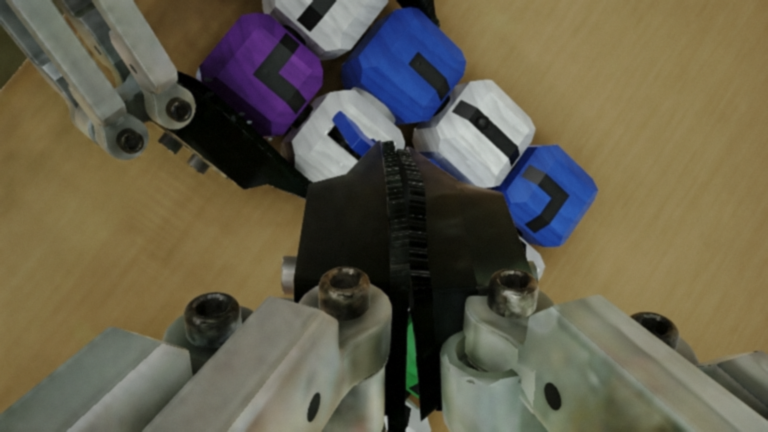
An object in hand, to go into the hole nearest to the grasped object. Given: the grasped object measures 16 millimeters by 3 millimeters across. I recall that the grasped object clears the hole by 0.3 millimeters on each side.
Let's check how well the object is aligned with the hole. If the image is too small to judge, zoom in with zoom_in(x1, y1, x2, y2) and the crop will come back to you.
zoom_in(240, 0, 450, 210)
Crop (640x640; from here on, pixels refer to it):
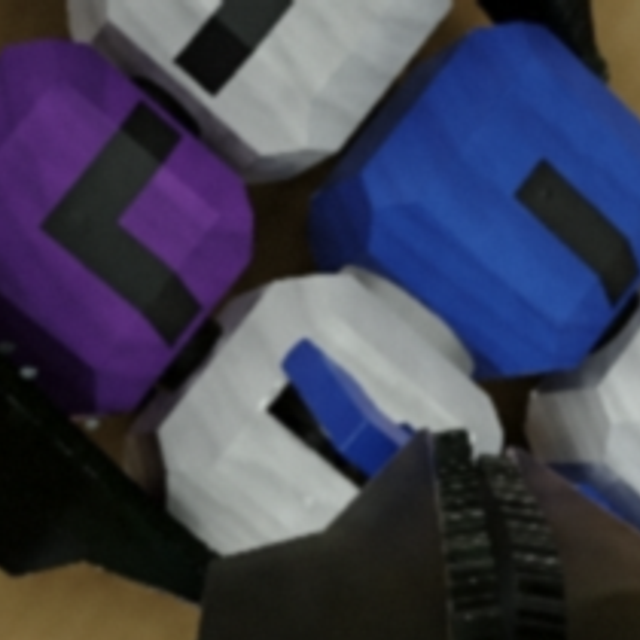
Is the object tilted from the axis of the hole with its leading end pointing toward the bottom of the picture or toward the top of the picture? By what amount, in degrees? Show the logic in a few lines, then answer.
Leading end at [358, 402]
10 mm back along its center line: [391, 444]
If it were straight, that would be at [398, 397]
The difference has a component of 46.9 px toward the bottom of the picture
At about 13.78 px/mm, that's 46.9 / 13.78 = 3.4 mm
Its tail end leans asin(3.4 / 10) = 20° that way, so its leading end points toward the top of the picture
Answer: 20° up
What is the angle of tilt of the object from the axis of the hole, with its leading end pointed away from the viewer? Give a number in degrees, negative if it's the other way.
4
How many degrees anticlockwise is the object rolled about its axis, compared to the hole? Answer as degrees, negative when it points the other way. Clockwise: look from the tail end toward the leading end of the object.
2
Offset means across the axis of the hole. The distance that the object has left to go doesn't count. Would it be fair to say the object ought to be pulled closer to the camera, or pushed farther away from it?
pushed
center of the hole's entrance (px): [346, 451]
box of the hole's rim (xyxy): [266, 378, 425, 523]
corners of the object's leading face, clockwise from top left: [296, 332], [435, 448], [418, 468], [278, 353]
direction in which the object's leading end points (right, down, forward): [-0.27, -0.42, 0.86]
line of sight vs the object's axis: 23°
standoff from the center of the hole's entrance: 31.2 mm
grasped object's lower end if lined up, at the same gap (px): [457, 446]
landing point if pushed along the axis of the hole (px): [262, 415]
